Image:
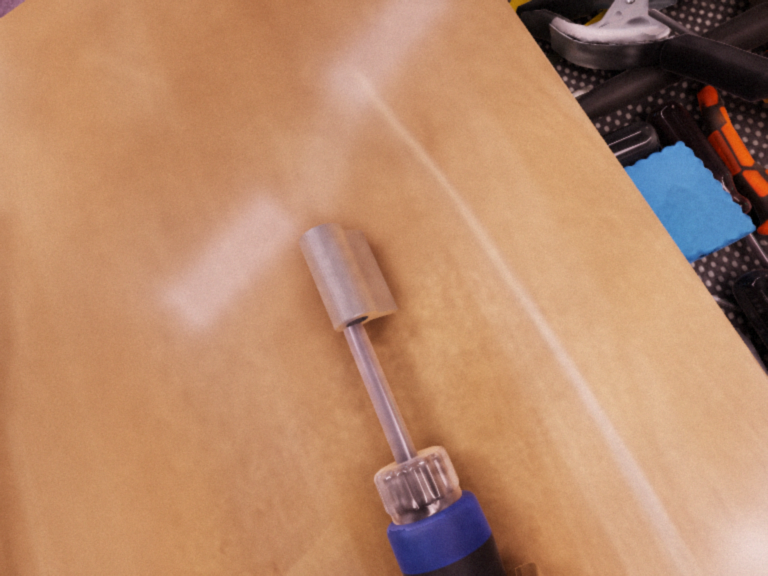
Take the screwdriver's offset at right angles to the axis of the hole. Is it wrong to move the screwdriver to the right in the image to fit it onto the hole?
No
